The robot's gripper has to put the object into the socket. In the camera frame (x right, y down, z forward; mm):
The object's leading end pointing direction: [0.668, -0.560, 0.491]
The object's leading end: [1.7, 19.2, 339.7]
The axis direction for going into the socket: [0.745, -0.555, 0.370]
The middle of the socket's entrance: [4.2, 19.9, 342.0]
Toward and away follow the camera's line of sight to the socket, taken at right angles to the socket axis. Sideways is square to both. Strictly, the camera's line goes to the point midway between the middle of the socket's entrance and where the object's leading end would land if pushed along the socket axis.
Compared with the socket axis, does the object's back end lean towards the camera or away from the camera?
towards

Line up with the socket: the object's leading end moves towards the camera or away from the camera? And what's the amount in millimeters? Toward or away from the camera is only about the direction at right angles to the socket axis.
away, 1.7 mm

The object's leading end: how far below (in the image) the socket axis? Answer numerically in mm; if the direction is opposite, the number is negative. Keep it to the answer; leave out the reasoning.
-1.9

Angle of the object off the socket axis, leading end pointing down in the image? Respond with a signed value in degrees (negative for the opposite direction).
-3.3
